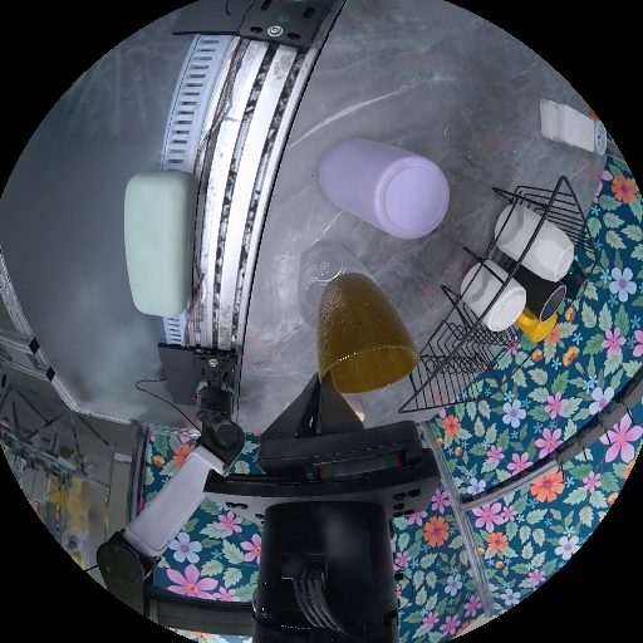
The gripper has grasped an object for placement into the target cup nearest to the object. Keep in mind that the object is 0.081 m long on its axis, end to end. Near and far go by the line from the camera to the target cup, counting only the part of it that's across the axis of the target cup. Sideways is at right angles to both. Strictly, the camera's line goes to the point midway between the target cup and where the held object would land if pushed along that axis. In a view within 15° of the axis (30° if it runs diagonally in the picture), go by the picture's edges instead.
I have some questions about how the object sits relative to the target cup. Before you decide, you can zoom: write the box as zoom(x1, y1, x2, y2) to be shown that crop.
zoom(250, 180, 470, 400)
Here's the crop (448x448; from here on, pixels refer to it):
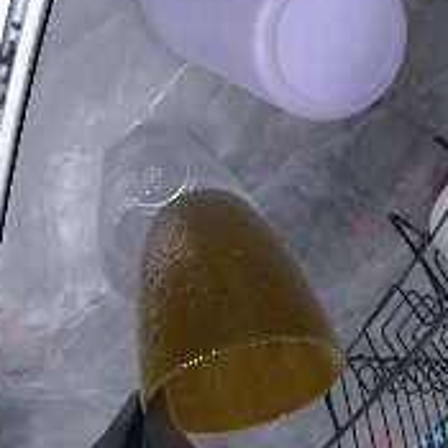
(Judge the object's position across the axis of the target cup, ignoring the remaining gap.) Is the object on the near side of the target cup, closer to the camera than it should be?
Yes
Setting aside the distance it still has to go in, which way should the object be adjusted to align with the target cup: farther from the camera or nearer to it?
Farther
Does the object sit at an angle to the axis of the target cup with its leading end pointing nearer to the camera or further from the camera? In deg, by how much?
Nearer, 8.2°
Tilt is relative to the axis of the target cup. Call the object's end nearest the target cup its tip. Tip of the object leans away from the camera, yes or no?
No
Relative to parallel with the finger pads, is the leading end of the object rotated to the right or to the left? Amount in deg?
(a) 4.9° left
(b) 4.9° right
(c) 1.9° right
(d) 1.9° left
d
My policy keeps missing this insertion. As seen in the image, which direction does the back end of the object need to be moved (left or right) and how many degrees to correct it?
Right, 6.4 degrees
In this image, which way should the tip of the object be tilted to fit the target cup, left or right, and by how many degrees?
Left, 6.4 degrees
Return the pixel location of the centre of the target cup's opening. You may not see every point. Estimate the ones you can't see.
(185, 253)
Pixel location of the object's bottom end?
(201, 229)
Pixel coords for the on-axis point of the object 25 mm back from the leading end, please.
(213, 271)
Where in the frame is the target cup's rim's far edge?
(208, 304)
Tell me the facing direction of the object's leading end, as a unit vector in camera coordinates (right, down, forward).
[-0.13, -0.78, 0.61]
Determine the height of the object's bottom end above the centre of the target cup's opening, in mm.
10.6 mm
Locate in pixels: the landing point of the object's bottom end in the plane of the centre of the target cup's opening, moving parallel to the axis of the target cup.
(195, 216)
